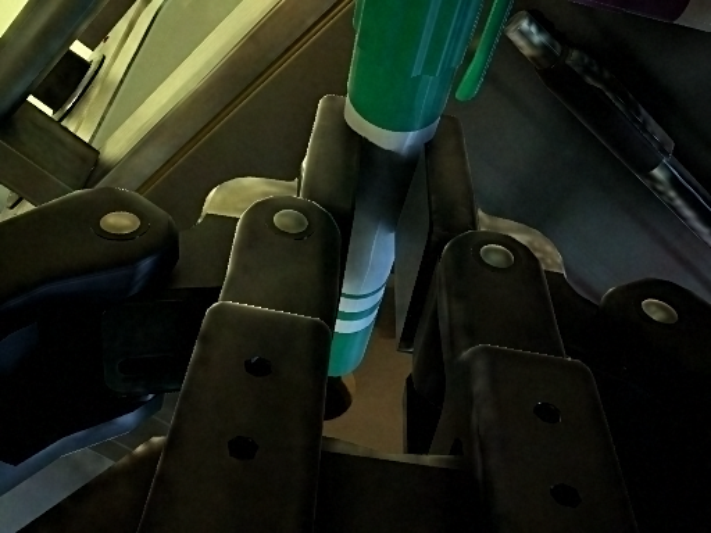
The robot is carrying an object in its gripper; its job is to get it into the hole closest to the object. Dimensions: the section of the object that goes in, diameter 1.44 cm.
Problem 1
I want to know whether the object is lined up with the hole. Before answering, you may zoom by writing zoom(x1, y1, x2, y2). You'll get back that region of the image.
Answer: zoom(250, 160, 540, 450)
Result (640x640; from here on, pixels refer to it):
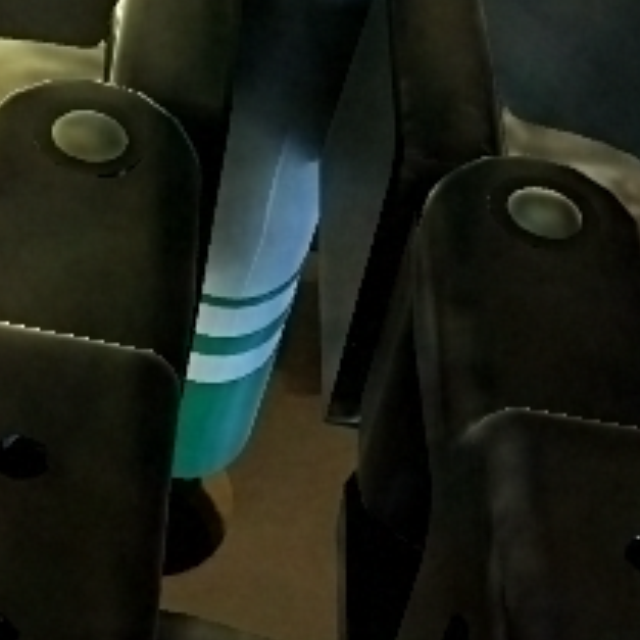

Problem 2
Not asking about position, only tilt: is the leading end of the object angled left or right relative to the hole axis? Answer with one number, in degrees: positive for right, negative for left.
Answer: 1

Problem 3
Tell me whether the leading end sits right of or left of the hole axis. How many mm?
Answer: right, 0.2 mm

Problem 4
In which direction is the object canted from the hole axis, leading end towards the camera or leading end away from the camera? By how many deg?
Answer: towards, 4°

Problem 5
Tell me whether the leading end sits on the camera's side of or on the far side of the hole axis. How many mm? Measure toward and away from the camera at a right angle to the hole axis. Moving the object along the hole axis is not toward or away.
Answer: far side, 4.5 mm
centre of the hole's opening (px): [155, 500]
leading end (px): [182, 416]
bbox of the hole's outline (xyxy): [77, 427, 232, 576]
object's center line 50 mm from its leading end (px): [249, 151]
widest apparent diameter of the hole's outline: 157 px
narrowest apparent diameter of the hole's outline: 147 px
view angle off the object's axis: 26°

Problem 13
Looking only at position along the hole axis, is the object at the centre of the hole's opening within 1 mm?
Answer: no
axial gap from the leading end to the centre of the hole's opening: 14.5 mm
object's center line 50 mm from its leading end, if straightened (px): [250, 186]
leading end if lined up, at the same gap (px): [169, 453]
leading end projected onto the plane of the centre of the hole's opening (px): [168, 464]
